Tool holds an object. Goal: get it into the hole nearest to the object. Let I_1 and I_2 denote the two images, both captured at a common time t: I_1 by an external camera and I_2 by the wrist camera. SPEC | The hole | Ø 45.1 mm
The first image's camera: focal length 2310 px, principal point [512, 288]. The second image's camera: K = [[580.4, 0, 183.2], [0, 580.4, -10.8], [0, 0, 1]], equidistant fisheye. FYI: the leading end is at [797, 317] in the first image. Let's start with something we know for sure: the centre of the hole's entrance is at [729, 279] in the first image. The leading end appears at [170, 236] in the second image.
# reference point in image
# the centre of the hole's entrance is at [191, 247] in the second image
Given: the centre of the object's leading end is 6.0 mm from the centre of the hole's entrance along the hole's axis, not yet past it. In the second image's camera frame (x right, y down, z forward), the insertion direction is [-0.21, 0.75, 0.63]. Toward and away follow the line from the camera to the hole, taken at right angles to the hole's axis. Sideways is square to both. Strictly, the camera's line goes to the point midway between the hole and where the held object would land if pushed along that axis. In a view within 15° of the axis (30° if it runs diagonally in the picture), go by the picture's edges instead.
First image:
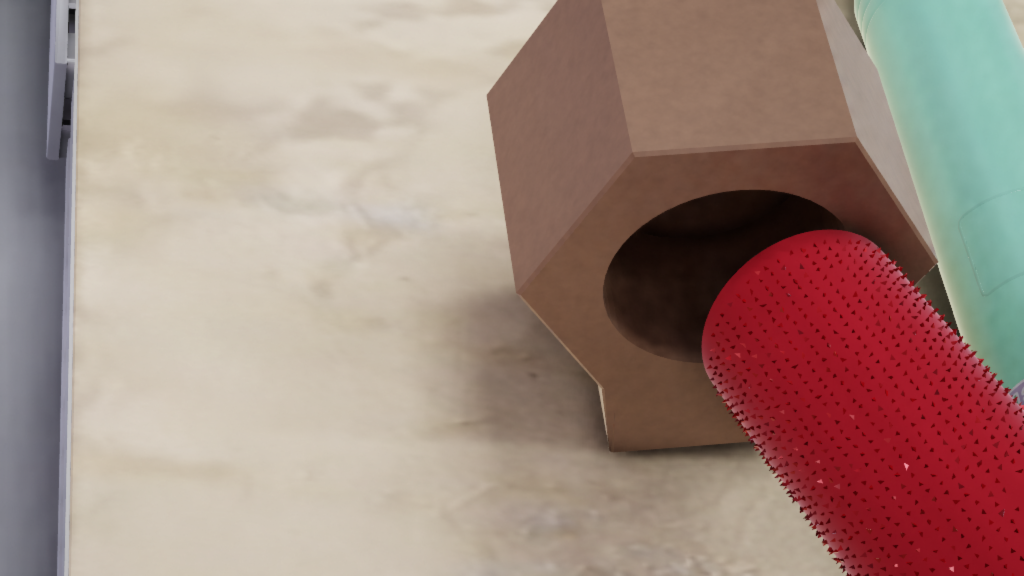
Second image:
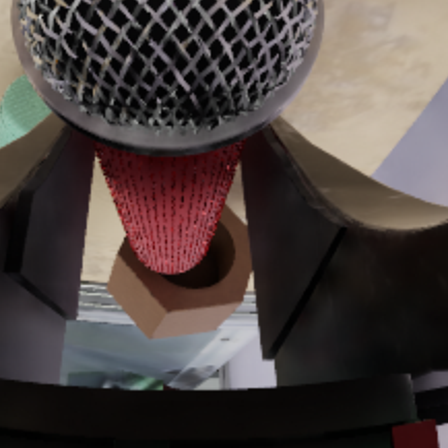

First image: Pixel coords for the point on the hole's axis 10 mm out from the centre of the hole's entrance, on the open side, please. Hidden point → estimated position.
[739, 322]

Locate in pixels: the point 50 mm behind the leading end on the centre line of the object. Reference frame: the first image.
[934, 489]

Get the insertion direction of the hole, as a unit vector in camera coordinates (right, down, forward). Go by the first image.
[-0.11, -0.74, 0.67]

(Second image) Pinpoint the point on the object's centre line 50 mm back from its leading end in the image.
[169, 214]

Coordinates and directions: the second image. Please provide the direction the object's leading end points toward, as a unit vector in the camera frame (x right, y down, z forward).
[-0.02, 0.57, 0.82]

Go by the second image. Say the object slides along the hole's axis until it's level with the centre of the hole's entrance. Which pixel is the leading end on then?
[167, 241]

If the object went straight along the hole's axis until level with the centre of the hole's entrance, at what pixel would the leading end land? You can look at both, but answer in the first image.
[790, 292]

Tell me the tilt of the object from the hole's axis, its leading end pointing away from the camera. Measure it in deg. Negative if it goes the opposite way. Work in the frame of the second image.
18

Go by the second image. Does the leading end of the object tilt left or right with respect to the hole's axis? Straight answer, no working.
right

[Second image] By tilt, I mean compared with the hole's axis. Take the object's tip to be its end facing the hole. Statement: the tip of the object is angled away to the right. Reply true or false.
true
